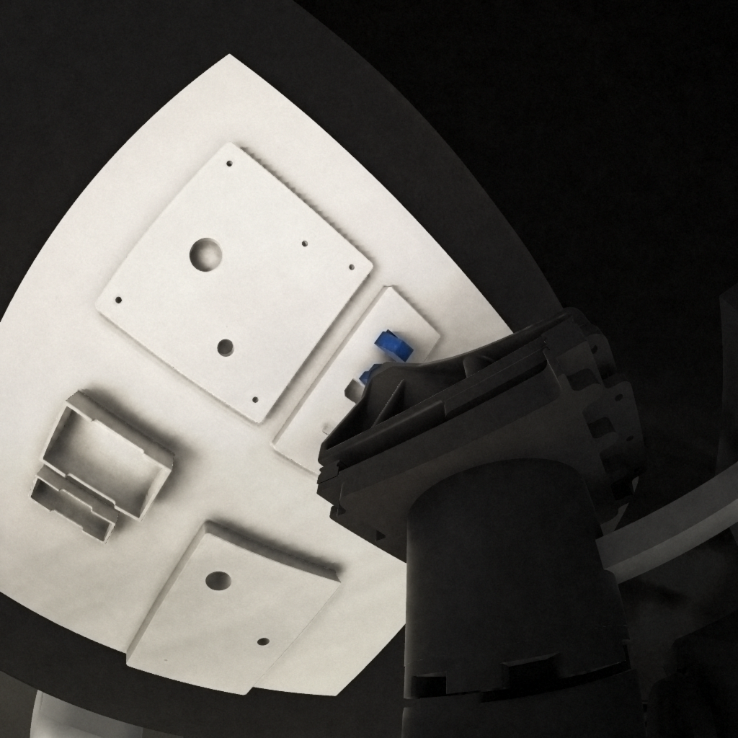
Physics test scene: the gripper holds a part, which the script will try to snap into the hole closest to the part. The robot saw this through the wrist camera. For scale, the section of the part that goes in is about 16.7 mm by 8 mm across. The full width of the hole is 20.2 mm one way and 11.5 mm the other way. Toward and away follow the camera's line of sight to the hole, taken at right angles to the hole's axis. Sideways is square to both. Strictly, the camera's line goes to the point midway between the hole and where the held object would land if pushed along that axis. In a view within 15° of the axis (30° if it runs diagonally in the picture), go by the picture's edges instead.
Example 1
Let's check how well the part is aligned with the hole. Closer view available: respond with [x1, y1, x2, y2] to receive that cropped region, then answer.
[330, 330, 430, 430]
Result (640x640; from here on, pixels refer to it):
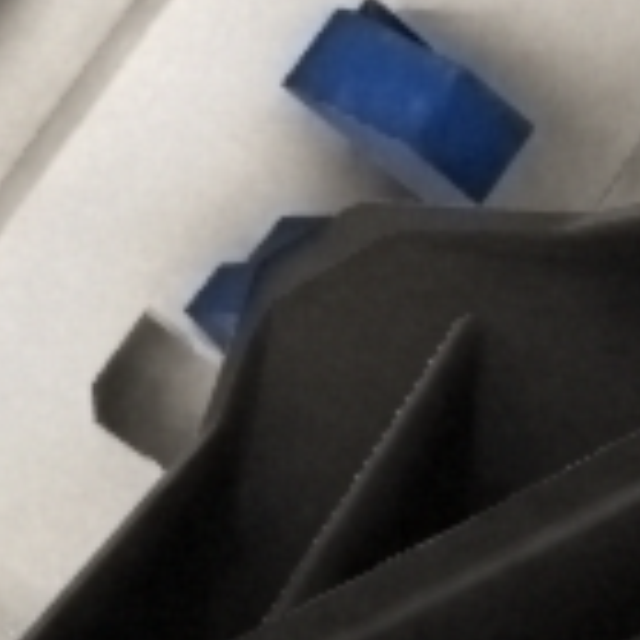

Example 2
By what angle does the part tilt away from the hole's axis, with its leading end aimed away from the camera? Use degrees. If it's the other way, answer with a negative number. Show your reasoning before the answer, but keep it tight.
Leading end at [263, 339]
10 mm back along its center line: [325, 343]
If it were straight, that would be at [313, 361]
The difference has a component of 4.2 px farther from the camera
At about 9.74 px/mm, that's 4.2 / 9.74 = 0.4 mm
Its rear end leans asin(0.4 / 10) = 2° that way, so its leading end points closer to the camera
So: -2

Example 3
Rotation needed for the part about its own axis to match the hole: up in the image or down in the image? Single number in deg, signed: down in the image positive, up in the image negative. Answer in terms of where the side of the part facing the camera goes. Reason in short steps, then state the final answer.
Across its leading end, its midline runs from [238, 371] to [287, 307]
Matched to the hole, that would run from [243, 375] to [283, 303]
So it's rolled about 10° up in the image
So: 10

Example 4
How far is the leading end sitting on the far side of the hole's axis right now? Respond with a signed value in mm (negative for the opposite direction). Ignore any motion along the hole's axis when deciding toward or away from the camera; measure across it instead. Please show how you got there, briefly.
Leading end at [263, 339], hole at [192, 413]
Gap along the axis ≈ 2.3 mm
Pushed straight in, it lands at [252, 334]
Its miss has a component of 18.8 px farther from the camera
Scale that way ≈ 9.47 px/mm
Offset = 18.8 / 9.47 = 2.0 mm
So: 2.0

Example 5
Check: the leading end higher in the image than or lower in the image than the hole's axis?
higher

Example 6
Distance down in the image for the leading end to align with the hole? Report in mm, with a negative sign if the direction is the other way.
9.1
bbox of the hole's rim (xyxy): [94, 309, 299, 503]
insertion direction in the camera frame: [-0.44, -0.16, 0.88]
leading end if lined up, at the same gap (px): [202, 419]
